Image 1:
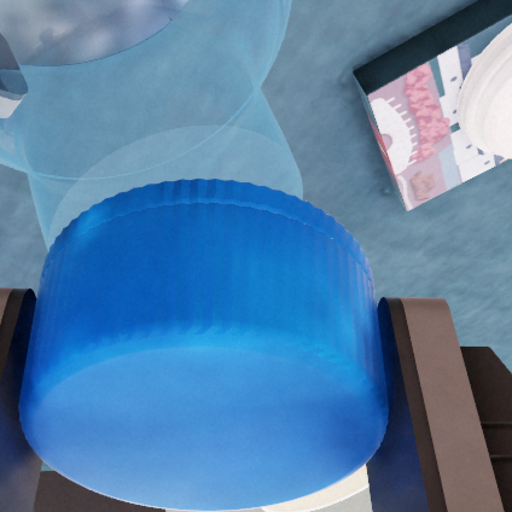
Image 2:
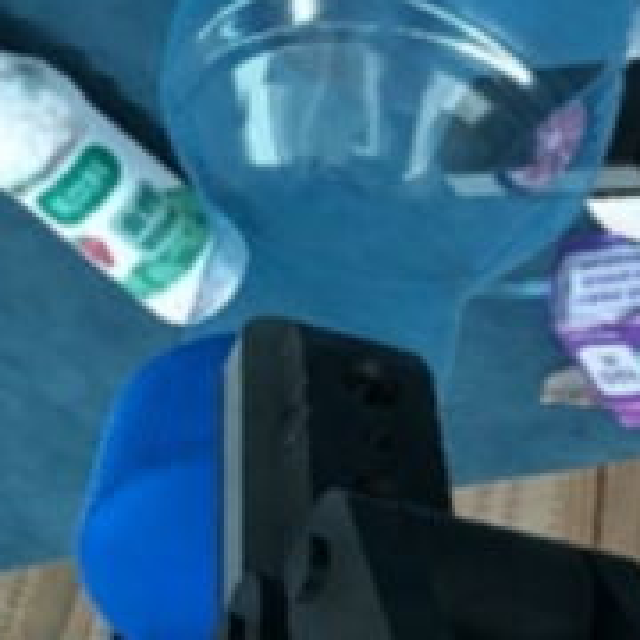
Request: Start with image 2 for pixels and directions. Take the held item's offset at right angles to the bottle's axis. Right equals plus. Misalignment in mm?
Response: -2.4 mm

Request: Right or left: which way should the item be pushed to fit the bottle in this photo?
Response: It should be pushed to the right.

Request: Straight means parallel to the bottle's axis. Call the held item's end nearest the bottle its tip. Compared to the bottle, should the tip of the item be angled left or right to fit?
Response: Right.

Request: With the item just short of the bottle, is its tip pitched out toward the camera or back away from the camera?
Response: Back away from the camera

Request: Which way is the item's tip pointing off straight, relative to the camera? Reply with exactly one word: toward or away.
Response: away
